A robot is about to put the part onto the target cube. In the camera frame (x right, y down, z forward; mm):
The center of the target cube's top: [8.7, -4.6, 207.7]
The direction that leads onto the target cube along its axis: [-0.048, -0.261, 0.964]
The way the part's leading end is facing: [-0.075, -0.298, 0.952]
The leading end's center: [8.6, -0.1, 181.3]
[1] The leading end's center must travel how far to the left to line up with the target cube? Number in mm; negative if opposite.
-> -1.3

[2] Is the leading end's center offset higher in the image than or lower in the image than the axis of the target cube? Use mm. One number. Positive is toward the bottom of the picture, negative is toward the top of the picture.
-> -2.6

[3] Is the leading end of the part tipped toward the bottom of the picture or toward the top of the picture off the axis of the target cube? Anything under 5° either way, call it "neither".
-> neither

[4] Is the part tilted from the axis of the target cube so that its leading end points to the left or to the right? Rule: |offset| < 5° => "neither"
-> neither
